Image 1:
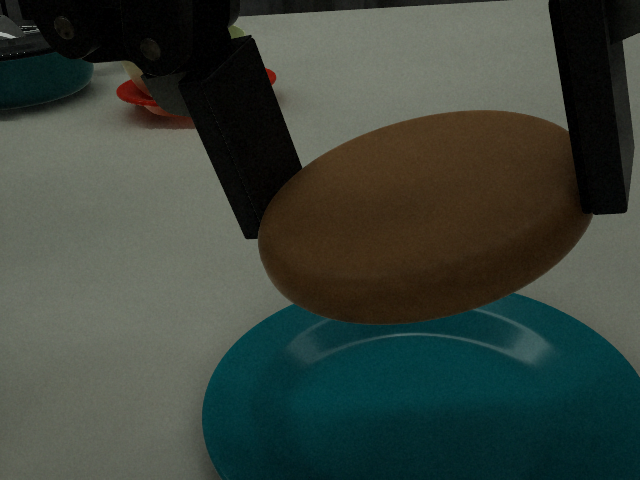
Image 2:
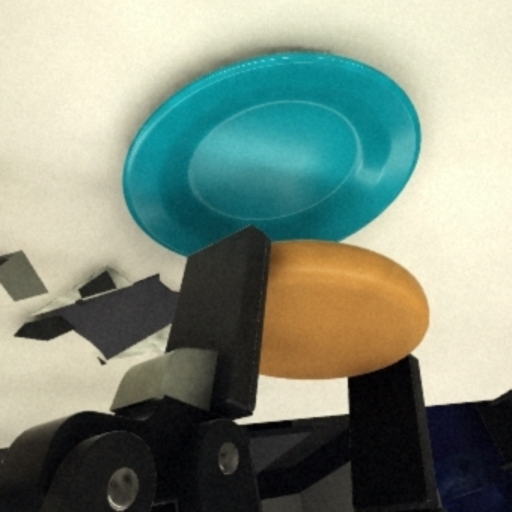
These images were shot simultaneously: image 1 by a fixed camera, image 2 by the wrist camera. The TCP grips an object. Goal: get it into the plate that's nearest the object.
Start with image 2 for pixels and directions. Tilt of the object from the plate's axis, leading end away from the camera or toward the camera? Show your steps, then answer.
Leading end at [307, 302]
10 mm back along its center line: [306, 336]
If it were straight, that would be at [316, 336]
The difference has a component of 0.9 px toward the camera
At about 1.5 px/mm, that's 0.9 / 1.5 = 0.6 mm
Its rear end leans asin(0.6 / 10) = 3° that way, so its leading end points away from the camera
=> Away

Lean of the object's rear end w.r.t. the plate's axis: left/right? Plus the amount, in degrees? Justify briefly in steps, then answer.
Leading end at [307, 302]
10 mm back along its center line: [306, 336]
If it were straight, that would be at [316, 336]
The difference has a component of 9.1 px left
At about 3.73 px/mm, that's 9.1 / 3.73 = 2.4 mm
Its rear end leans asin(2.4 / 10) = 14° that way, so its leading end points right
=> Left, 14 degrees

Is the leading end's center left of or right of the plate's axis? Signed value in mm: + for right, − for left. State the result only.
-1.7

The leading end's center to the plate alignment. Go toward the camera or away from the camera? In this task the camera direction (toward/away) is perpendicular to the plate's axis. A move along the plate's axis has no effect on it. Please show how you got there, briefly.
Image 2: leading end at [307, 302], plate at [280, 181]
Image 1: leading end at [424, 224], plate at [417, 383]
Let g be the gap along the axis, d the offset away from image 2's camera, and s the offset to the right in image 2
s ≈ -1.7 mm
In image 2 it looks 35.1 mm out along the axis: 0.77 g + 0.64 d = 35.1
In image 1 it looks 31.4 mm out along the axis: 0.8 g - 0.44 d + 0.41 s = 31.4
Solving: g = 42.3 mm, d = 4.0 mm
=> Toward

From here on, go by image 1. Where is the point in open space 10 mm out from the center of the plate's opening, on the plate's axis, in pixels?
[417, 347]

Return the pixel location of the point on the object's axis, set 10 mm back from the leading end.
[413, 181]

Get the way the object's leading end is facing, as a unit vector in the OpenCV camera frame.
[0.29, 0.82, 0.50]

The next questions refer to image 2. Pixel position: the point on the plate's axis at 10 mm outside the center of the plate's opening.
[286, 204]

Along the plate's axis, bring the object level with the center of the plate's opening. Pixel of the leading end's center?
[277, 189]

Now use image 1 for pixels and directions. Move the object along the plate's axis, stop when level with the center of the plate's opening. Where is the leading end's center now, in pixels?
[423, 394]
